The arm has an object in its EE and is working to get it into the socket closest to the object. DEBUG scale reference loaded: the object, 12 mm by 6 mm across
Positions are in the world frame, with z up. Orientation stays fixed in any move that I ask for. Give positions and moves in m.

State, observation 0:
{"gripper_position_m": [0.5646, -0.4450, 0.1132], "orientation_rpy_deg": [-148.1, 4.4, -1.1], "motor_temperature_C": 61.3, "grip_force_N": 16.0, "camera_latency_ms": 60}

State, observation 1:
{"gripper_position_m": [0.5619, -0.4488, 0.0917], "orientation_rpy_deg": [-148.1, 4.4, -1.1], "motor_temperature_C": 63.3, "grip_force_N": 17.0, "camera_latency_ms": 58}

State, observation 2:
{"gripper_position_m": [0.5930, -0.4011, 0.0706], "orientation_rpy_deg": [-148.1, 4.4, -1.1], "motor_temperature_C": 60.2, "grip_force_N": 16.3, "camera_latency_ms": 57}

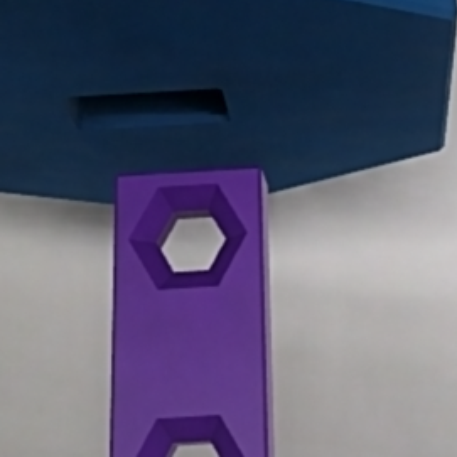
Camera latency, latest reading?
57 ms

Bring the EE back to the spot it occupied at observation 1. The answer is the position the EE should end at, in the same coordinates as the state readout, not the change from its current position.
[0.5619, -0.4488, 0.0917]
